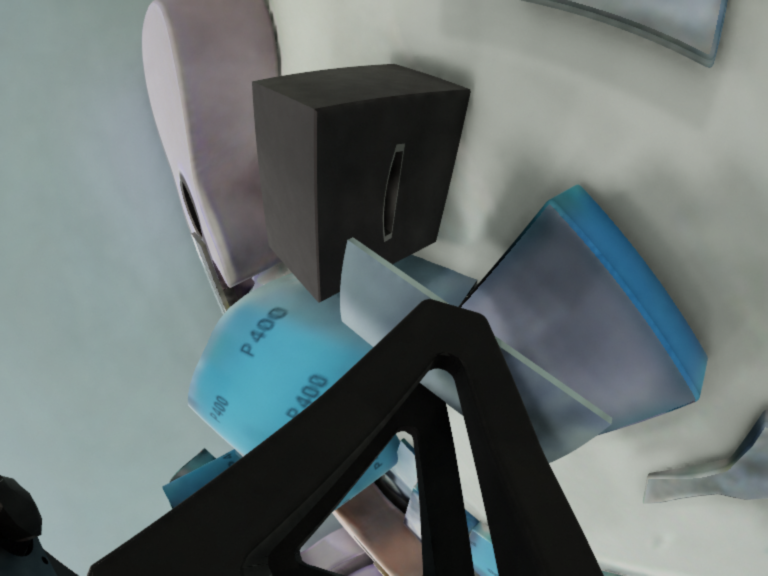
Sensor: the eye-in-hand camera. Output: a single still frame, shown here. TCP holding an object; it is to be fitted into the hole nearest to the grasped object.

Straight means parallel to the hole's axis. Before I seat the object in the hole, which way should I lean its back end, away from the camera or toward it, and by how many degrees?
Toward the camera, by 8.7 degrees.
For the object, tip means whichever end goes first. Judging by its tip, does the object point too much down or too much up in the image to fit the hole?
down
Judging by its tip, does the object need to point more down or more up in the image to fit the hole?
up
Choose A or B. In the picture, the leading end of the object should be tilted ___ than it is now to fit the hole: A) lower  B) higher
B
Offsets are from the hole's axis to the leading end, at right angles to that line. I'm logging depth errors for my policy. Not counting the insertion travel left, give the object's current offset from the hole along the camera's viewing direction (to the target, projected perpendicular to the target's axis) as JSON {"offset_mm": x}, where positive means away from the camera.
{"offset_mm": -20.0}
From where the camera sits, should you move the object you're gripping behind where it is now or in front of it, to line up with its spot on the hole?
Behind
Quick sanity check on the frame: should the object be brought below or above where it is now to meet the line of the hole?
Above
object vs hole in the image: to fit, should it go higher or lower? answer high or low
high
